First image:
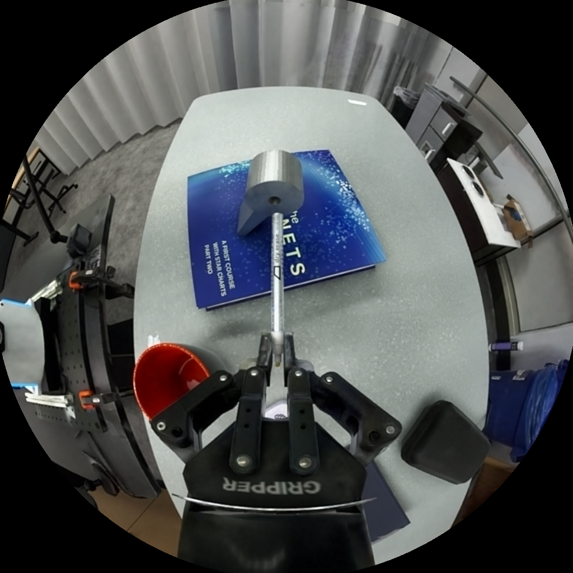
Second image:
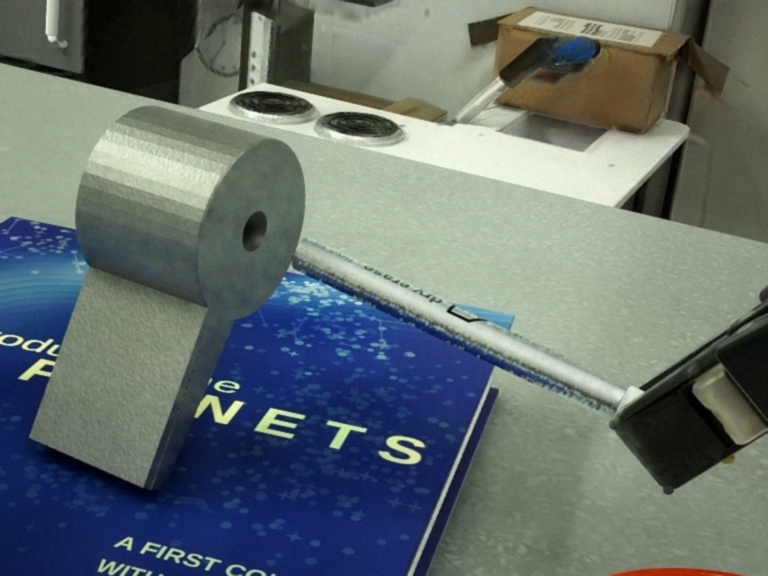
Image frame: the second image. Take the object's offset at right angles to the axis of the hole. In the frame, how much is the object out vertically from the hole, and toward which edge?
1.7 mm, toward the bottom edge

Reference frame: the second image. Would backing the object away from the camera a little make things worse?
Yes

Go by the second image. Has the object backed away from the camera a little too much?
Yes

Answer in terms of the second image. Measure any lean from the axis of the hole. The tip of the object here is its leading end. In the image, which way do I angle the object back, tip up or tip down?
Tip down

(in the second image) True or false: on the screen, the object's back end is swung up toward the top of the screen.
False

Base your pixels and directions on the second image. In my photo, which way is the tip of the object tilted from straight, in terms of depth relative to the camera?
Toward the camera

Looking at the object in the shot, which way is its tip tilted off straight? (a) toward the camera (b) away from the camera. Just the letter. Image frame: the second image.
a

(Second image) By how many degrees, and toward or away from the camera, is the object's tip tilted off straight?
4 degrees, toward the camera.
